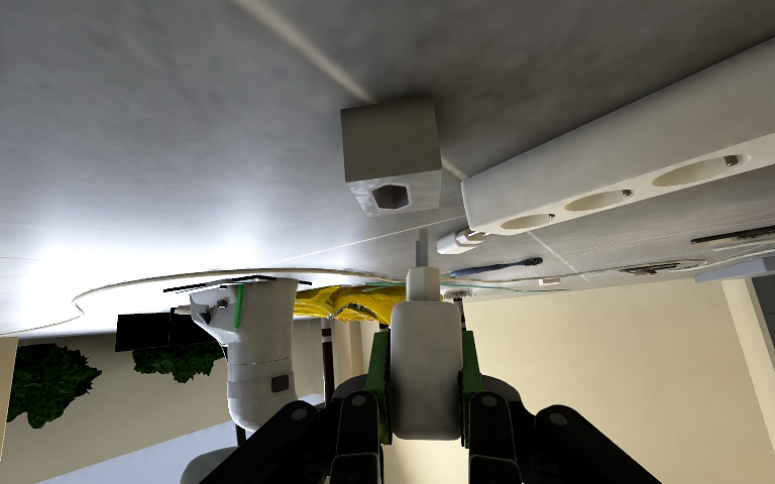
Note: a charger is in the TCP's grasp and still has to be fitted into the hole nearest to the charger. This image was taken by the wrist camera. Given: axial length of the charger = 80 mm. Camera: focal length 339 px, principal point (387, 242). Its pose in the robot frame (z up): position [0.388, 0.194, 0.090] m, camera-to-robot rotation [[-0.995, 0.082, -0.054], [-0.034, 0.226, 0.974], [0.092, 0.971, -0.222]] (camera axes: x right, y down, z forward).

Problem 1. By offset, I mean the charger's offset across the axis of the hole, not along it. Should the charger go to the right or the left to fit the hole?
It should go to the left.
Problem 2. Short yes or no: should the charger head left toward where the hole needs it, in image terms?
Yes
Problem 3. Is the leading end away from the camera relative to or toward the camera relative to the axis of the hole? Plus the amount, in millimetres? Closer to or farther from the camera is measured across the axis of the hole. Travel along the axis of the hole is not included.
toward, 0.1 mm
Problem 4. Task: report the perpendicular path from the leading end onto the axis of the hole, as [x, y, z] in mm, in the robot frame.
[12.0, 1.5, 0.0]
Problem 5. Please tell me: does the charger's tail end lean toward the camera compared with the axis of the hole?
yes
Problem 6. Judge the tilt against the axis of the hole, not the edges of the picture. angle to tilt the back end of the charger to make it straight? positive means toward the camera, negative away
-3.7°
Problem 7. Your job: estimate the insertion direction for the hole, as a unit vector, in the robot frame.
[0.00, 0.00, -1.00]
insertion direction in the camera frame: [-0.09, -0.97, 0.22]
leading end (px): (421, 236)
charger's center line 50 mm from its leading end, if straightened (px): (434, 348)
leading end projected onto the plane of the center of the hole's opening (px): (416, 195)
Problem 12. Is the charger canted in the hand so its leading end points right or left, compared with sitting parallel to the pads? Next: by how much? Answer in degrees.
right, 1.0°
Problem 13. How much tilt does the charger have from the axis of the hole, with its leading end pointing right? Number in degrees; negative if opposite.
6.0
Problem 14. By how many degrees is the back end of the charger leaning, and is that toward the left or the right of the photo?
6.0°, toward the left.
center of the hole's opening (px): (391, 198)
